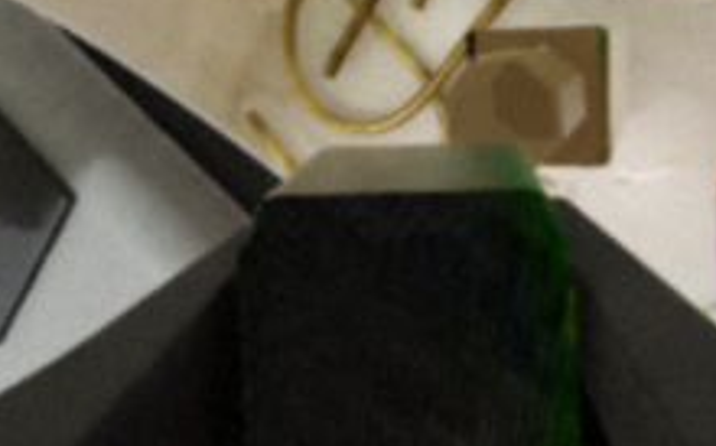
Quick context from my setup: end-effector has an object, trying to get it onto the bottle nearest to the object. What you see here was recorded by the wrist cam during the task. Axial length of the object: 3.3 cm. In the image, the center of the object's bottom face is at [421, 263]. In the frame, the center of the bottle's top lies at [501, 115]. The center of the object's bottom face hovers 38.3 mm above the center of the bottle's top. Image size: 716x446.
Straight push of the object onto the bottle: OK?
Not yet. Swing the object's rear end 19 degrees left and 3 degrees down in the image, pivoting on its leading end. Shift the object 14 mm up in the image. Then guide it straight on.

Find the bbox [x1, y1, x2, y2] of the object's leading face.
[312, 140, 533, 382]

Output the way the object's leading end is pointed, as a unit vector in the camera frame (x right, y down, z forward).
[0.09, 0.00, 1.00]

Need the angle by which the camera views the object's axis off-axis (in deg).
18

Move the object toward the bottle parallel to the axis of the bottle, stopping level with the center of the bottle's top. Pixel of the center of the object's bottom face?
[496, 190]

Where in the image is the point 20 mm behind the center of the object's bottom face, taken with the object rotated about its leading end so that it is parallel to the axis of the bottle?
[350, 330]
